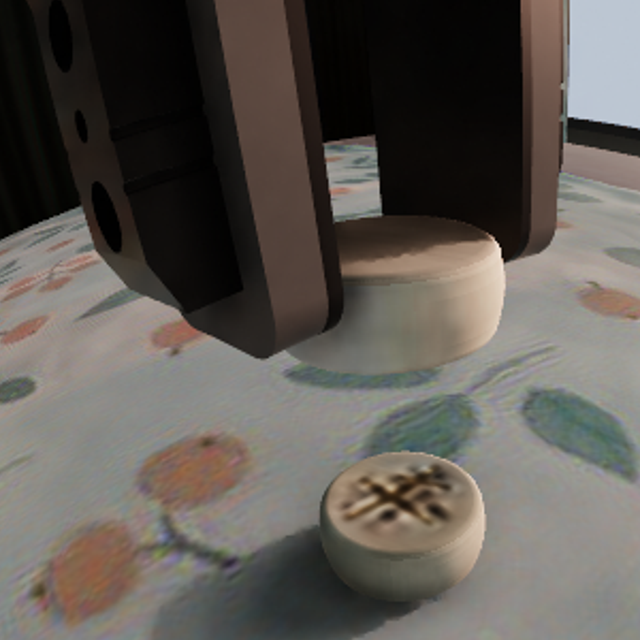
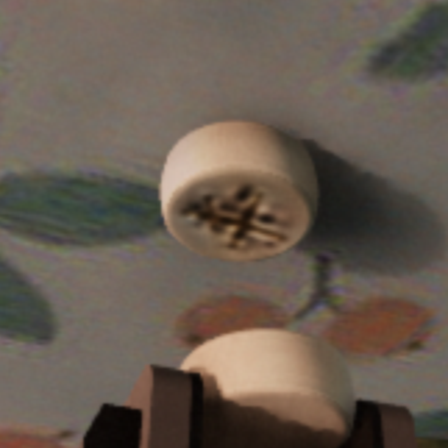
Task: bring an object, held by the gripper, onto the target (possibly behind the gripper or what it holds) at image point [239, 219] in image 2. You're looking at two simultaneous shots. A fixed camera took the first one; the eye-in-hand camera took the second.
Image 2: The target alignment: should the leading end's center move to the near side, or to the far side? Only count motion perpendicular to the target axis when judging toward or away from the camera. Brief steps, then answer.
Image 2: leading end at (264, 371), target at (239, 219)
Image 1: leading end at (387, 326), target at (400, 497)
Let g be the gap along the axis, d the offset away from image 2's camera, and s the offset to the right in image 2
s ≈ 3.5 mm
In image 2 it looks 21.0 mm out along the axis: 0.78 g + 0.63 d - 0.01 s = 21.0
In image 1 it looks -0.2 mm across the axis (right is positive): -0.87 d - 0.49 s = -0.2
Solving: g = 28.4 mm, d = -1.7 mm
=> far side
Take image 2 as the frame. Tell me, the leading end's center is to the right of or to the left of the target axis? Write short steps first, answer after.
Leading end at (264, 371), target at (239, 219)
Gap along the axis ≈ 28.5 mm
Pushed straight on, it lands at (262, 212)
Its miss has a component of 22.6 px right
Scale that way ≈ 6.44 px/mm
Offset = 22.6 / 6.44 = 3.5 mm
=> right
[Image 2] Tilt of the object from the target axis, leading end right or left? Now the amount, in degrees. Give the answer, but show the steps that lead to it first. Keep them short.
Leading end at (264, 371)
10 mm back along its center line: (266, 434)
If it were straight, that would be at (265, 434)
The difference has a component of 1.2 px right
At about 7.35 px/mm, that's 1.2 / 7.35 = 0.2 mm
Its rear end leans asin(0.2 / 10) = 1° that way, so its leading end points left
=> left, 1°
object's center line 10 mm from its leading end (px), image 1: (381, 240)
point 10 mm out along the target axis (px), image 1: (396, 440)
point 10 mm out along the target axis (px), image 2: (239, 272)
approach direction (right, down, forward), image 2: [-0.03, -0.87, 0.49]
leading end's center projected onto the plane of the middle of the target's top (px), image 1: (400, 515)
